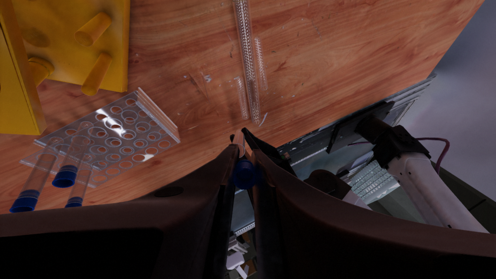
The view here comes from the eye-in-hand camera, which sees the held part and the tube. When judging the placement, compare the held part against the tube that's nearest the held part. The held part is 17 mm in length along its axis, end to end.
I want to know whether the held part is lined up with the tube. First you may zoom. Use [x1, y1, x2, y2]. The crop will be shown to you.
[190, 110, 290, 210]
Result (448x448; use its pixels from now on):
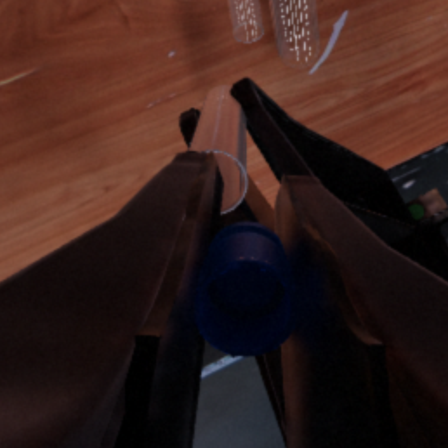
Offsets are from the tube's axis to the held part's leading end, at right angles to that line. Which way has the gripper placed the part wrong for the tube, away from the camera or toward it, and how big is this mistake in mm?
Away from the camera, 2.2 mm.
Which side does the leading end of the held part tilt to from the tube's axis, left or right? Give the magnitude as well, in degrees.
0.0°
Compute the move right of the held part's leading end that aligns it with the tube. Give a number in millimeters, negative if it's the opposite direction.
-6.1
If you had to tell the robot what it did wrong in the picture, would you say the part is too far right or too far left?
I'd say it's too far right.
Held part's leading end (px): [246, 253]
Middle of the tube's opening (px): [213, 183]
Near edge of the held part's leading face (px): [249, 217]
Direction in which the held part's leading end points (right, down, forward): [-0.02, -0.24, 0.97]
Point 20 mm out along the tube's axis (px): [207, 222]
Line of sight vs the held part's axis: 23.6°
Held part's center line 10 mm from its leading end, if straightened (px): [246, 284]
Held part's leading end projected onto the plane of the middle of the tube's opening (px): [246, 197]
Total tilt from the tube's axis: 0.8°
